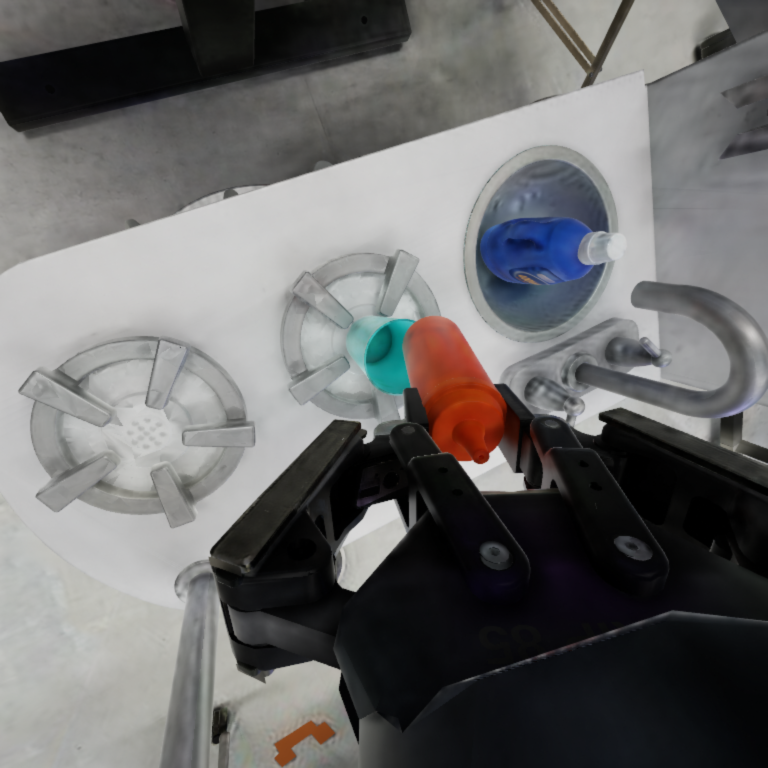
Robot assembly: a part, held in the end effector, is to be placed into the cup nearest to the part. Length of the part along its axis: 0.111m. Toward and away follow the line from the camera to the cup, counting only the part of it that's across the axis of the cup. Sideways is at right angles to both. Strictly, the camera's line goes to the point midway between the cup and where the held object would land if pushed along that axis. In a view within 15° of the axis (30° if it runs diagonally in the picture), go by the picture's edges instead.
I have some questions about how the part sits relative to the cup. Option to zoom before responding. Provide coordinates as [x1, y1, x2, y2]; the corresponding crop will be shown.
[350, 210, 730, 590]
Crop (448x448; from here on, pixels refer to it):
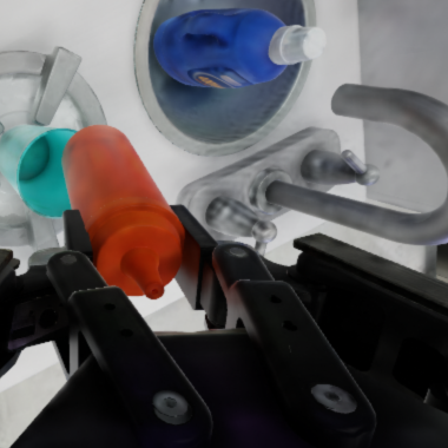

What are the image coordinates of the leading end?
(97, 158)

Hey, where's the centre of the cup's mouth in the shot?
(60, 174)

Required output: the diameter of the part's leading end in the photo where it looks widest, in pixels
72

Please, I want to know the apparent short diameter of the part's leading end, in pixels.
66

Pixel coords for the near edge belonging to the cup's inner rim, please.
(23, 157)

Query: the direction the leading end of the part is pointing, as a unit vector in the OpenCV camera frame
[-0.03, -0.42, 0.91]

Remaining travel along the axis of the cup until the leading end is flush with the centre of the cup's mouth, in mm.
15.7 mm

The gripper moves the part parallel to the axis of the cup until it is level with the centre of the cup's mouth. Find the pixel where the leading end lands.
(84, 153)

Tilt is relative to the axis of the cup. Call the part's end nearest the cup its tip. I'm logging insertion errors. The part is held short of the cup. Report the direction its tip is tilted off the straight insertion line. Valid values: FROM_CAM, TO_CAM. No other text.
FROM_CAM

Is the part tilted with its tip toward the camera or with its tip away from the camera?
It's tilted 11.7° with its tip away from the camera.

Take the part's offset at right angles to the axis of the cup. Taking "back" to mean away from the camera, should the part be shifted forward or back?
forward

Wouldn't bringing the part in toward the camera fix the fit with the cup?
Yes

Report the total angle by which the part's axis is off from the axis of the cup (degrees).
19.1
